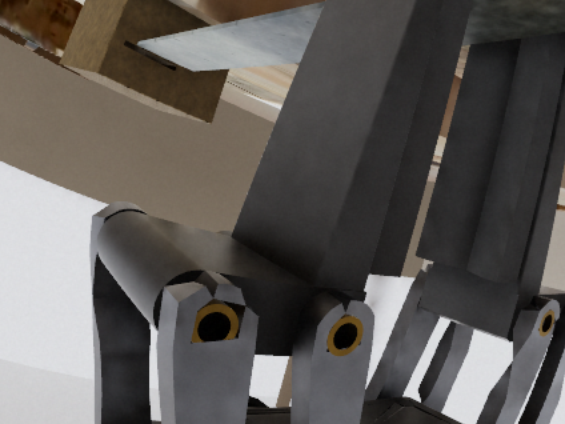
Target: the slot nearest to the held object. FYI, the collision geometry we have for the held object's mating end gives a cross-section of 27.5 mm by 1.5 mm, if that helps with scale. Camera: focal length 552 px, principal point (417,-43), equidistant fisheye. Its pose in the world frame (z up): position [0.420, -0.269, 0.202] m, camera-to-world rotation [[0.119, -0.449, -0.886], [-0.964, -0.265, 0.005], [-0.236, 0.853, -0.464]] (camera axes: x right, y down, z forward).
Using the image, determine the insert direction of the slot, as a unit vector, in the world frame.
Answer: [-0.65, 0.76, 0.00]

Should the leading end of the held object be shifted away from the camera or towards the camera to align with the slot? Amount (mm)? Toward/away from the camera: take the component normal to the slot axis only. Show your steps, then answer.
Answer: Leading end at (166,56), slot at (150,56)
Gap along the axis ≈ 18.0 mm
Pushed straight in, it lands at (147,54)
Its miss has a component of 3.8 px towards the camera
Scale that way ≈ 1.98 px/mm
Offset = 3.8 / 1.98 = 1.9 mm
So: 1.9 mm away

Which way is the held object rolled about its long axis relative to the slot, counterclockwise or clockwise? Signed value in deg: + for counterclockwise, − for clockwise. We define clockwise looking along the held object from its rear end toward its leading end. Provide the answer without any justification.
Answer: 0

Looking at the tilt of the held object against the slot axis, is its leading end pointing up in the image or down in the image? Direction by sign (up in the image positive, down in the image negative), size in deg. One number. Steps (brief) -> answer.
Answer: Leading end at (166,56)
50 mm back along its center line: (222,49)
If it were straight, that would be at (235,63)
The difference has a component of 13.0 px up in the image
At about 2.94 px/mm, that's 13.0 / 2.94 = 4.4 mm
Its rear end leans asin(4.4 / 50) = 5° that way, so its leading end points down in the image
So: -5

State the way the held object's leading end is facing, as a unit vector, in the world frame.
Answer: [-0.74, 0.67, 0.05]

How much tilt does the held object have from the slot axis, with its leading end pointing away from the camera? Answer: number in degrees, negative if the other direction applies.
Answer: +6

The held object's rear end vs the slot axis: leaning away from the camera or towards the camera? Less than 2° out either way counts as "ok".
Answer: Towards

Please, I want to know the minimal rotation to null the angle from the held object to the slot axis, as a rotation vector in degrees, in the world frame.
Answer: [-2, -2, -8]
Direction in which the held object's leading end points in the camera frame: [-0.75, 0.20, 0.64]
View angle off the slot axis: 27°
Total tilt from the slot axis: 8°
